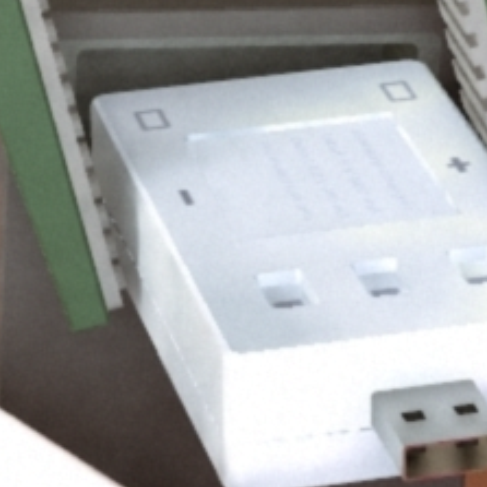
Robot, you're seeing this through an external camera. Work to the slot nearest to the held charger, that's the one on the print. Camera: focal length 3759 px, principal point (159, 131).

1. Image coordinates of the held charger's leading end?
(256, 138)
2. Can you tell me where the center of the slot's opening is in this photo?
(245, 116)
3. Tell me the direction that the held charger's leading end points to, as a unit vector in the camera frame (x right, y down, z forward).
[-0.23, -0.41, 0.88]
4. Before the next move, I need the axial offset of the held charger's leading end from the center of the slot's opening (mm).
3.9 mm
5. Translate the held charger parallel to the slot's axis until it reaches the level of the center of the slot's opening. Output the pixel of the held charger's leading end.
(249, 128)
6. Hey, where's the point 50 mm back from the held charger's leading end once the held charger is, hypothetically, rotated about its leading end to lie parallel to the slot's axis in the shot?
(357, 277)
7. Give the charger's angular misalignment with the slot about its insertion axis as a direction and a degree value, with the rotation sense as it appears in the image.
anticlockwise 5 deg
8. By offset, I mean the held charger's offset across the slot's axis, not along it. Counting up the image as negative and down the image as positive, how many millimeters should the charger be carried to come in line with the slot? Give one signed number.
-1.6 mm
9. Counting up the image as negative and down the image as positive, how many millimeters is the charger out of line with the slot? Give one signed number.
+1.6 mm
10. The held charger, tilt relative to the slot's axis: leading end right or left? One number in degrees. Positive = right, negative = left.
-1
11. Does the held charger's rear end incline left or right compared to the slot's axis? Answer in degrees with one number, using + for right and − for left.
1
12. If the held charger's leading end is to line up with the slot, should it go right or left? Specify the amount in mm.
left, 0.5 mm
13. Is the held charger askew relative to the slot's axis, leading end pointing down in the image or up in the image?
up
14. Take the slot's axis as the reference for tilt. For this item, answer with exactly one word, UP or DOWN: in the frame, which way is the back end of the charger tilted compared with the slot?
DOWN
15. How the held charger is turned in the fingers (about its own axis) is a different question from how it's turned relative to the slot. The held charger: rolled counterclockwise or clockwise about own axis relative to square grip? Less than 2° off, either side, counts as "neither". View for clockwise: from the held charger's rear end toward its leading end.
clockwise
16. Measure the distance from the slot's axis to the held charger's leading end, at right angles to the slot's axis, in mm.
1.7 mm
